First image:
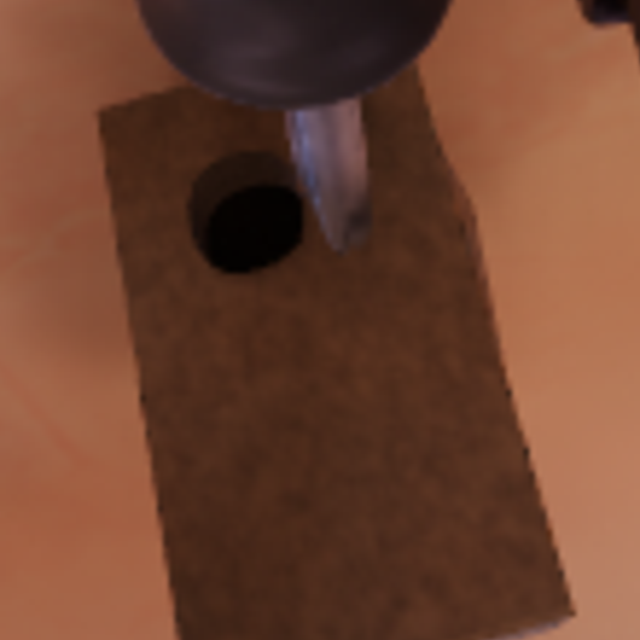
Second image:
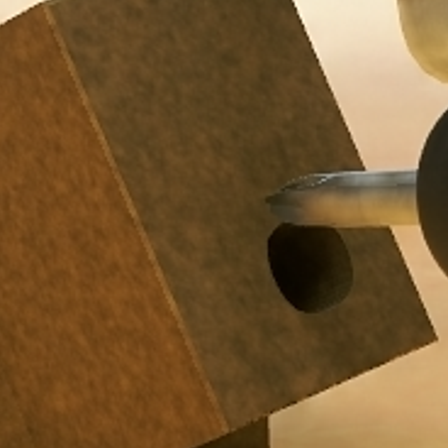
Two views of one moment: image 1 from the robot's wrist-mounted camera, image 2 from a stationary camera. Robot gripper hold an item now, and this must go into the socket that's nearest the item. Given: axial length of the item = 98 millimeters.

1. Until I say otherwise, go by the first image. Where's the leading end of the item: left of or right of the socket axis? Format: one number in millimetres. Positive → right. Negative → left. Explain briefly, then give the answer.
Leading end at [348, 240], socket at [247, 210]
Gap along the axis ≈ 10.4 mm
Pushed straight in, it lands at [355, 266]
Its miss has a component of 108.2 px right
Scale that way ≈ 10.18 px/mm
Offset = 108.2 / 10.18 = 10.6 mm
Answer: 10.6
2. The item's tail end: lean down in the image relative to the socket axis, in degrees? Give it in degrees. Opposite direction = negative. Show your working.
Leading end at [348, 240]
30 mm back along its center line: [314, 50]
If it were straight, that would be at [322, 142]
The difference has a component of 96.4 px up in the image
At about 13.1 px/mm, that's 96.4 / 13.1 = 7.4 mm
Its tail end leans asin(7.4 / 30) = 14° that way, so its leading end points down in the image
Answer: -14
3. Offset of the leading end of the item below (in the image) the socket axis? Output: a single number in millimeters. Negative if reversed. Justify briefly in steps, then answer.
Leading end at [348, 240], socket at [247, 210]
Gap along the axis ≈ 10.4 mm
Pushed straight in, it lands at [355, 266]
Its miss has a component of 58.5 px down in the image
Scale that way ≈ 10.79 px/mm
Offset = 58.5 / 10.79 = 5.4 mm
Answer: 5.4
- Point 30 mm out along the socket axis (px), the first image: [203, 116]
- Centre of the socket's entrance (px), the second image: [309, 263]
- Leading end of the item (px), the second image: [274, 202]
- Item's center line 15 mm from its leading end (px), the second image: [355, 200]
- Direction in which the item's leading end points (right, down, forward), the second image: [-0.63, 0.04, 0.78]
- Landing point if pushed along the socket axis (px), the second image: [225, 225]
